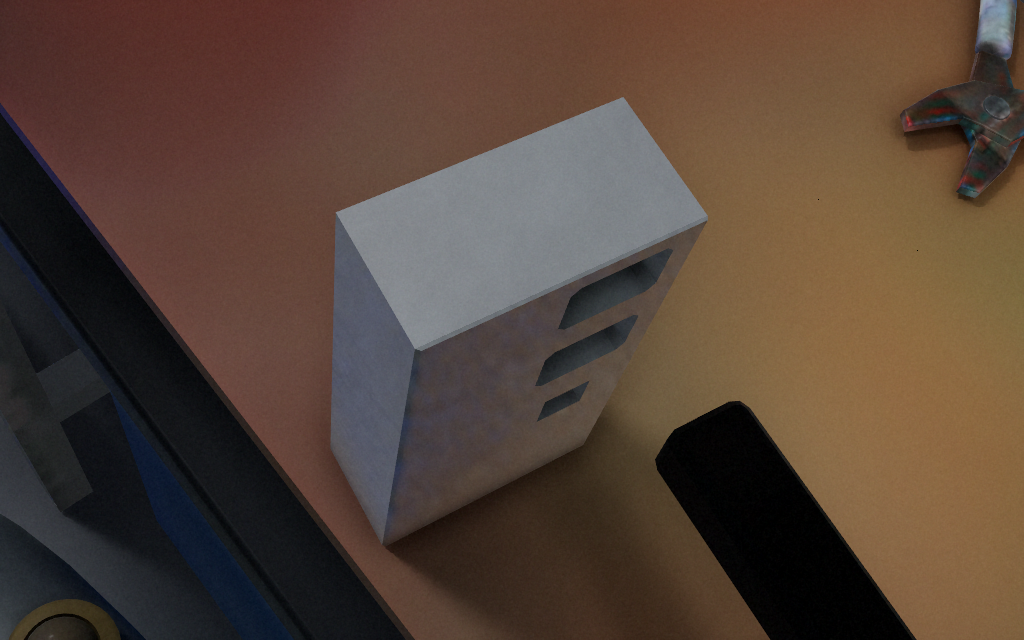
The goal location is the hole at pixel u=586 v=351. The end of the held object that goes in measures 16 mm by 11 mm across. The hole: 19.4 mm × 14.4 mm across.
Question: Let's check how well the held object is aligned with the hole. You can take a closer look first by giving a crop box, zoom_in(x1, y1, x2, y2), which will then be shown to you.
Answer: zoom_in(380, 130, 890, 640)
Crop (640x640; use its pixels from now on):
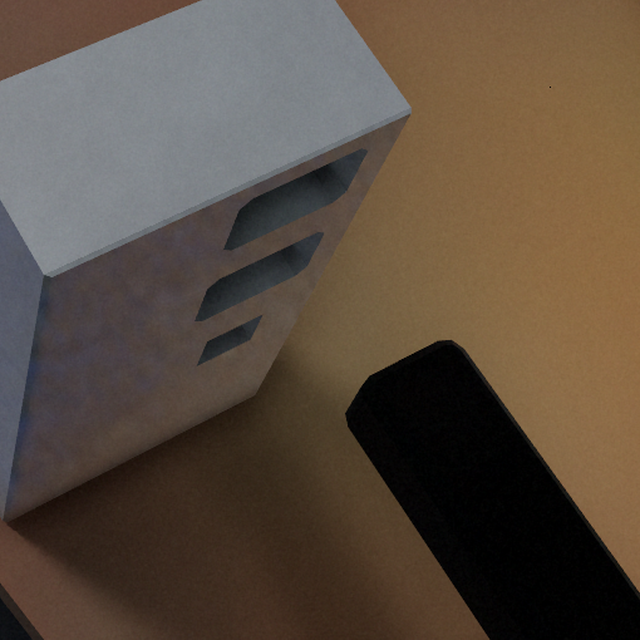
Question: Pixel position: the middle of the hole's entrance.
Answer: (259, 277)
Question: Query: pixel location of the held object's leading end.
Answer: (395, 372)
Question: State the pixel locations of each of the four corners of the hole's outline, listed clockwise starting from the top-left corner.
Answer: (209, 283), (327, 227), (304, 271), (192, 325)
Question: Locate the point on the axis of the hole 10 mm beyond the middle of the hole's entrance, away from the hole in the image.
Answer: (296, 336)
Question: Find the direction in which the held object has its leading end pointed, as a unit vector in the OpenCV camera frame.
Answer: [-0.50, -0.78, 0.37]
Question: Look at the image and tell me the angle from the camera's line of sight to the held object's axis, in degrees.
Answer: 77
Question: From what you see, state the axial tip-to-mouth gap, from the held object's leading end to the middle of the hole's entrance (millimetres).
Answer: 23.1
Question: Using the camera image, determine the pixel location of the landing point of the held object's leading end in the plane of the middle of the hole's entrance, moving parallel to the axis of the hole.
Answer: (301, 229)
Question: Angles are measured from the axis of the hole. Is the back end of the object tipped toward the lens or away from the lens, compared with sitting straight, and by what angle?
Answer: Toward the lens, 3°
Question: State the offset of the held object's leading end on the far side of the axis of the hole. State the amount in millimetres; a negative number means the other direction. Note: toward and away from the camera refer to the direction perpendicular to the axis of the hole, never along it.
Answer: -8.5
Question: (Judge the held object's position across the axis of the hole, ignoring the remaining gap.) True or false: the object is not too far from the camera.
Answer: True
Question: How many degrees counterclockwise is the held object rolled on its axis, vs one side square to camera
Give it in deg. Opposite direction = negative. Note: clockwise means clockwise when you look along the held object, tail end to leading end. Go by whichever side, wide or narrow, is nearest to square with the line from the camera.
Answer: -28
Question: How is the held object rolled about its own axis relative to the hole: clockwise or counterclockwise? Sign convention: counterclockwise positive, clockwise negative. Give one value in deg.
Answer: -2
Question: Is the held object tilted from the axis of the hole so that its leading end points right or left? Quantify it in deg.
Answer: 1° left
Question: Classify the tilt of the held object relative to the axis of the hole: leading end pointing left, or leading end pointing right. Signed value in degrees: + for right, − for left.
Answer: -1
